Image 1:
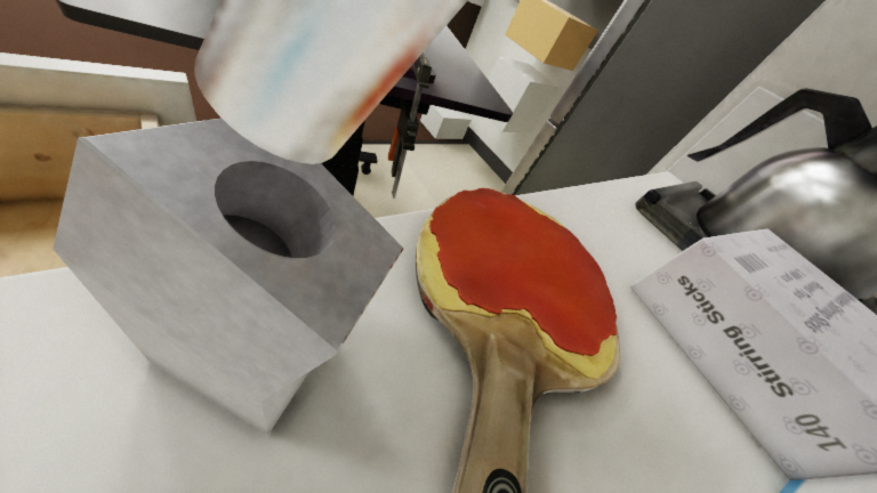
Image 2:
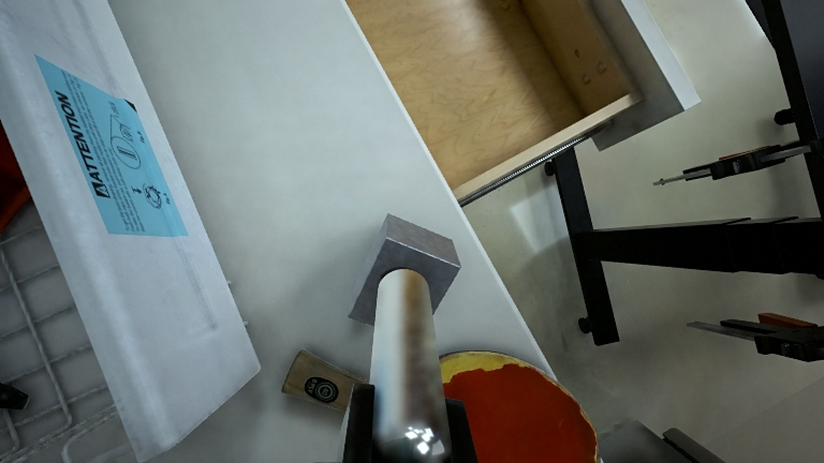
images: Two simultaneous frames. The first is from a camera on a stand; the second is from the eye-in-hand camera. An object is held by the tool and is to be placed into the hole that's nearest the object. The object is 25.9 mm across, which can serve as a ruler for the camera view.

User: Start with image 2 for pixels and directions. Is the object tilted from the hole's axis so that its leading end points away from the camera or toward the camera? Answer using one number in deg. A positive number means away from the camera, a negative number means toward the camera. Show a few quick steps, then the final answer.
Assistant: If it were straight, the object would be seen about 33° from end-on
It's seen about 34° from end-on
Its back end leans 34 - 33 = 1° away from the camera, so its leading end points toward the camera
Answer: -1
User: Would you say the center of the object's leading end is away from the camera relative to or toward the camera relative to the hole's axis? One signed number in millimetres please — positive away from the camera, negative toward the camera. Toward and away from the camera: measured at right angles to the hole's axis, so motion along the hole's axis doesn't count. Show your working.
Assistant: Image 2: leading end at (403, 289), hole at (400, 288)
Image 1: leading end at (273, 114), hole at (283, 208)
Let g be the gap along the axis, d the offset away from image 2's camera, and s the offset to the right in image 2
s ≈ 1.6 mm
In image 2 it looks 0.6 mm out along the axis: 0.54 g + 0.84 d - 0.01 s = 0.6
In image 1 it looks 13.8 mm out along the axis: 0.73 g + 0.13 d + 0.67 s = 13.8
Solving: g = 19.5 mm, d = -11.8 mm
Answer: -11.8
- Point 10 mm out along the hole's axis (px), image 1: (304, 182)
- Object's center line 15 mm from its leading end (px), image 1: (314, 51)
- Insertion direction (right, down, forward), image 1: [-0.72, 0.52, 0.47]
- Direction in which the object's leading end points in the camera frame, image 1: [-0.72, 0.51, 0.46]
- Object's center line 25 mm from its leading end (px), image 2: (404, 320)
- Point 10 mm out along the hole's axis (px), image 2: (400, 298)
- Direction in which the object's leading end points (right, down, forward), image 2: [-0.04, -0.41, 0.91]
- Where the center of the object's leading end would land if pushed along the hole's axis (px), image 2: (402, 270)
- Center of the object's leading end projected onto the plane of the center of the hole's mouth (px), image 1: (233, 176)
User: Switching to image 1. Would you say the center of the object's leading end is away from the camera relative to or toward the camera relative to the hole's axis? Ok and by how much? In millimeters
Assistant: 0.5 mm away
